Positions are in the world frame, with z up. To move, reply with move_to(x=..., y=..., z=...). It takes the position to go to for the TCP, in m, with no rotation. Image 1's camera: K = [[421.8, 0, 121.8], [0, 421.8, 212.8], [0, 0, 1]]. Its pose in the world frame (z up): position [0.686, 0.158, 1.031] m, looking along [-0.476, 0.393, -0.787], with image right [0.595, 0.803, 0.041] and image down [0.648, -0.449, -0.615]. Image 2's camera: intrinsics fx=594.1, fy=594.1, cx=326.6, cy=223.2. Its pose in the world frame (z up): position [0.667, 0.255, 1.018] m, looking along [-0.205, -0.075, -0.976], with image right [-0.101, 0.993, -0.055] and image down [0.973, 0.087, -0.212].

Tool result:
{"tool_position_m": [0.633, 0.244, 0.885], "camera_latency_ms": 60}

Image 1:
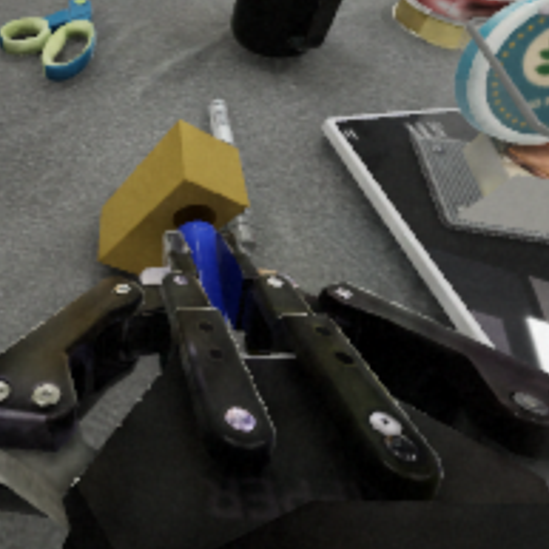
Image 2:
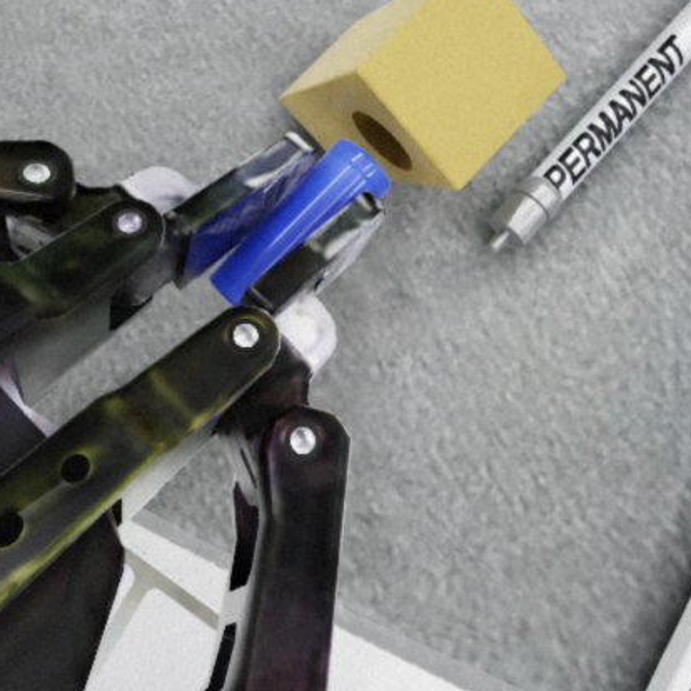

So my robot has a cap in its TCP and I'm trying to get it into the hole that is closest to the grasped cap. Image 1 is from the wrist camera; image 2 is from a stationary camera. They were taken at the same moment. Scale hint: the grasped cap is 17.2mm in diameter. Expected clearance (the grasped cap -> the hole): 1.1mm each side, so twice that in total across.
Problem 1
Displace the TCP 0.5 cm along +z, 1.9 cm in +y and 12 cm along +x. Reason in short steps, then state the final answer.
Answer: Now at [0.633, 0.244, 0.885]
Move by [0.120, 0.019, 0.005]
x: 0.633 + 0.120 = 0.753
y: 0.244 + 0.019 = 0.263
z: 0.885 + 0.005 = 0.890
So: move_to(x=0.753, y=0.263, z=0.890)

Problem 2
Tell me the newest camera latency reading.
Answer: 60 ms
